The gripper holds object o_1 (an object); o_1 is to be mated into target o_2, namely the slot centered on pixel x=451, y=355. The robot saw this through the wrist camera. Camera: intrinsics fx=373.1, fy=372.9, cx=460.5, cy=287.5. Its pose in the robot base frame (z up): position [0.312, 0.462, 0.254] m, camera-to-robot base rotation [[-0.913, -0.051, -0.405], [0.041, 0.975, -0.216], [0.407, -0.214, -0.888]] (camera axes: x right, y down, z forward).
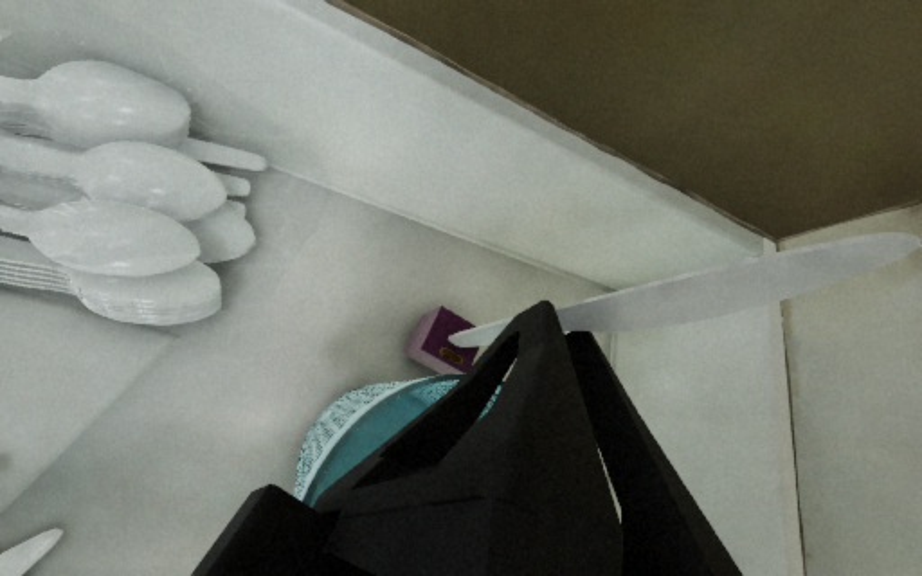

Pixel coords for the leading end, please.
(454, 342)
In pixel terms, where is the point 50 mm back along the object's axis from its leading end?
(501, 333)
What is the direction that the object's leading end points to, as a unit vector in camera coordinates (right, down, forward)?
[-0.40, 0.20, 0.89]
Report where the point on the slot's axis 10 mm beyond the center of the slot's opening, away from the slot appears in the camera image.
(459, 354)
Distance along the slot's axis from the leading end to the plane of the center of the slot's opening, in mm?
1 mm
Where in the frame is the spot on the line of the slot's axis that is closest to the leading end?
(451, 355)
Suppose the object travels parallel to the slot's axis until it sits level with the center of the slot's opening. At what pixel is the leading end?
(453, 342)
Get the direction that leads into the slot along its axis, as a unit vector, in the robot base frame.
[0.00, 0.00, -1.00]
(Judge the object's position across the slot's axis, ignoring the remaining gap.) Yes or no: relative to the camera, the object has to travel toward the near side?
Yes
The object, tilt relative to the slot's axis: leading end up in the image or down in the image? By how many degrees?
up, 1°
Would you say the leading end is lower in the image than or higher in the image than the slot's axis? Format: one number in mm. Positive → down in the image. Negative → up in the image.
-7
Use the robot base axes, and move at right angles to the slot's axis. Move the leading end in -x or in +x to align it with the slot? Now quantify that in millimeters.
+x, 1 mm
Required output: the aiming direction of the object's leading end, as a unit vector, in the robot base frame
[-0.01, -0.01, -1.00]
